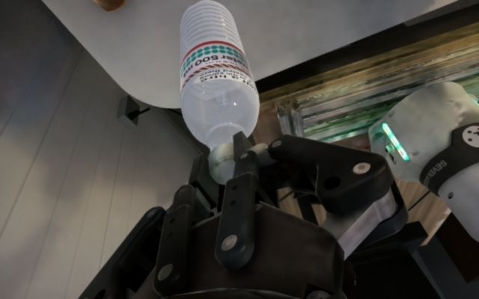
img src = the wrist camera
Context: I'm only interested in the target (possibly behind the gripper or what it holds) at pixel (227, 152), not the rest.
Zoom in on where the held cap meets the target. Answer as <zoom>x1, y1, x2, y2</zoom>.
<zoom>190, 110, 290, 210</zoom>
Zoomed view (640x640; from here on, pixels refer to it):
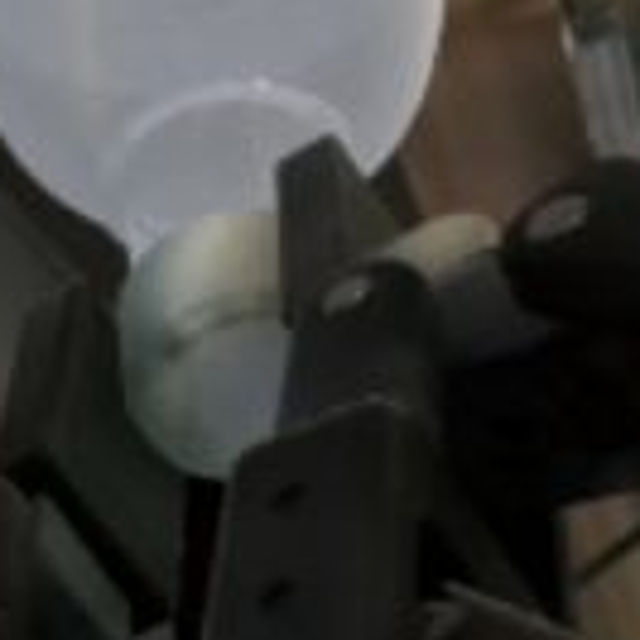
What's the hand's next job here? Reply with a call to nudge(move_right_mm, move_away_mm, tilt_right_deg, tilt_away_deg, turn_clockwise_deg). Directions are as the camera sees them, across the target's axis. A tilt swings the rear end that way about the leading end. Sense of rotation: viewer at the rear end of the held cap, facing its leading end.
nudge(0.5, -2.0, -1, 10, 0)
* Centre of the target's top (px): (243, 273)
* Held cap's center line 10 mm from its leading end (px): (256, 371)
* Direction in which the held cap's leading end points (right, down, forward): [-0.16, -0.63, 0.76]
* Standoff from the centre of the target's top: 3 mm
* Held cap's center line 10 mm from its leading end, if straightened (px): (256, 382)
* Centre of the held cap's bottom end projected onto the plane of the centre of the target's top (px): (240, 286)
